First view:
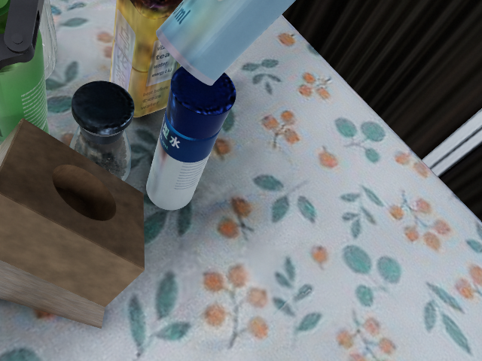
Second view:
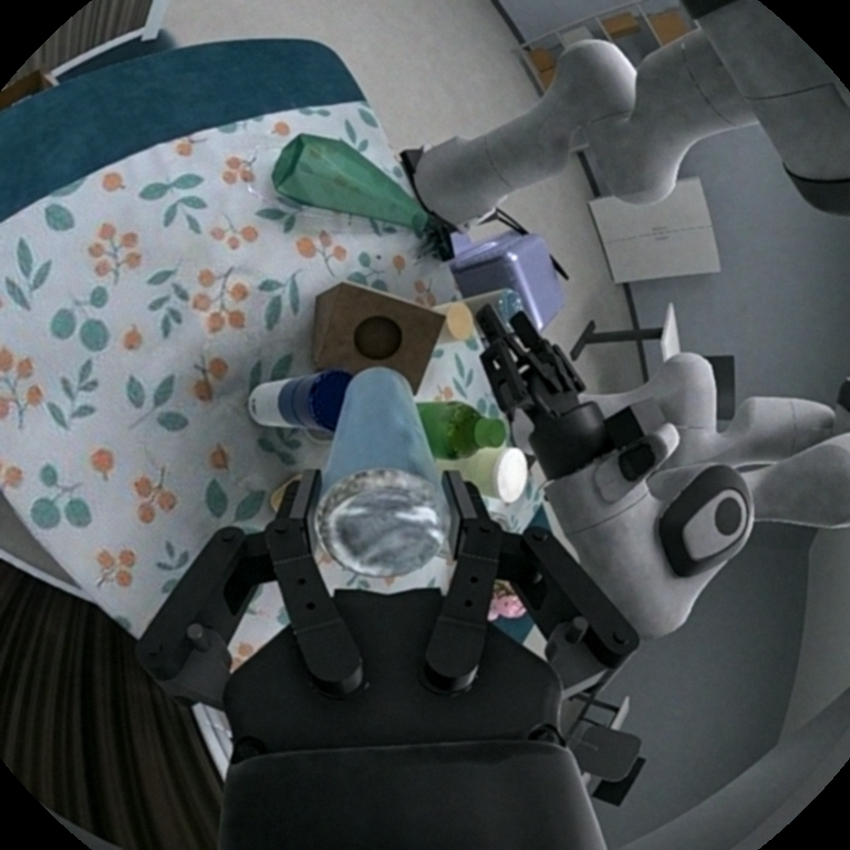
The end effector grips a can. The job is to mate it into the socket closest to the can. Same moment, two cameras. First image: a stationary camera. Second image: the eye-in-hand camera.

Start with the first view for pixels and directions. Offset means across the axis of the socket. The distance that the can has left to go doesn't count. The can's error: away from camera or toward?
Away from the camera.

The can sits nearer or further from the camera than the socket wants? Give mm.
Further, 16.8 mm.

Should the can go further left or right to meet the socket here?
right

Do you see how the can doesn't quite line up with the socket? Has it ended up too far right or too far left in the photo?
It's ended up too far left.
